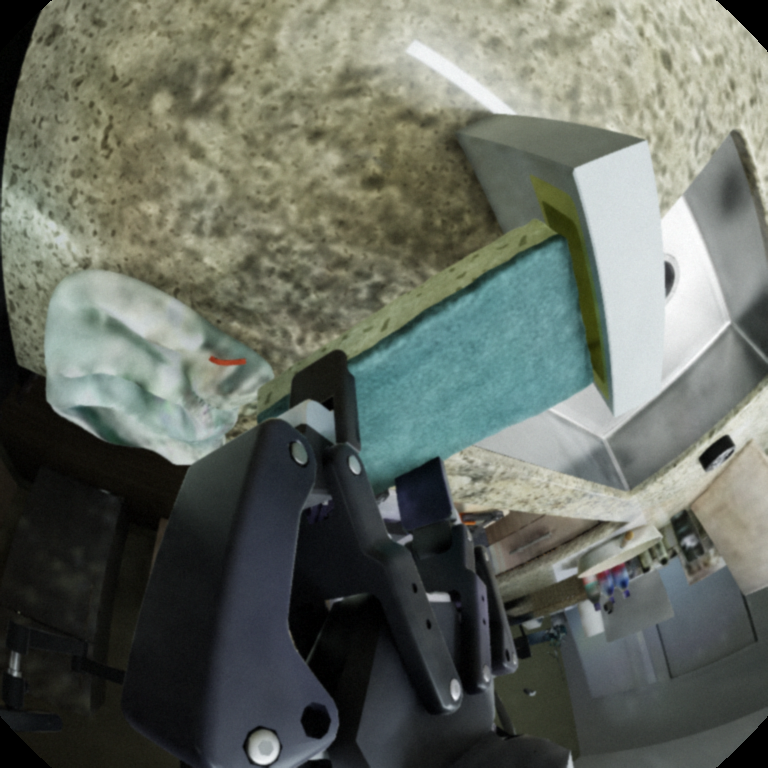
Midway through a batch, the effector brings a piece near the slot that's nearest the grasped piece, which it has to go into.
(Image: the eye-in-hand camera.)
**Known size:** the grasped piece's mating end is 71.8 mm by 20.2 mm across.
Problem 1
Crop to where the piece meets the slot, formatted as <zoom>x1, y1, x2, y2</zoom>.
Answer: <zoom>340, 120, 670, 450</zoom>
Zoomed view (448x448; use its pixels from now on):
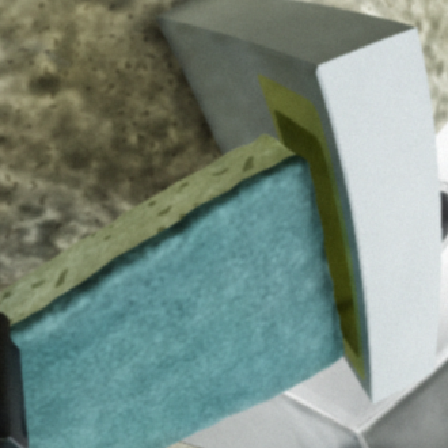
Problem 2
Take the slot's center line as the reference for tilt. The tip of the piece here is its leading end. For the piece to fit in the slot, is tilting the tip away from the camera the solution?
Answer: No
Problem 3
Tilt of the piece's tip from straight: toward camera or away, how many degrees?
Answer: Away, 2°
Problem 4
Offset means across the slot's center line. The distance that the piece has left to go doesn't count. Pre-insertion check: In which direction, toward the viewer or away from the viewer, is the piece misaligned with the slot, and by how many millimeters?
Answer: Away from the viewer, 3.2 mm
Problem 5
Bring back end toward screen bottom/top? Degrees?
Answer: Toward screen top, 3°
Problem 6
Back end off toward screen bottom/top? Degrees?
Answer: Toward screen bottom, 3°
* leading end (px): [318, 253]
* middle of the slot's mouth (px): [326, 245]
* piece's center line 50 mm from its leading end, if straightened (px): [156, 333]
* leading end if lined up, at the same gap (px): [319, 249]
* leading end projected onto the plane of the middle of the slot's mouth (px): [324, 250]
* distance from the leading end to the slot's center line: 3.3 mm
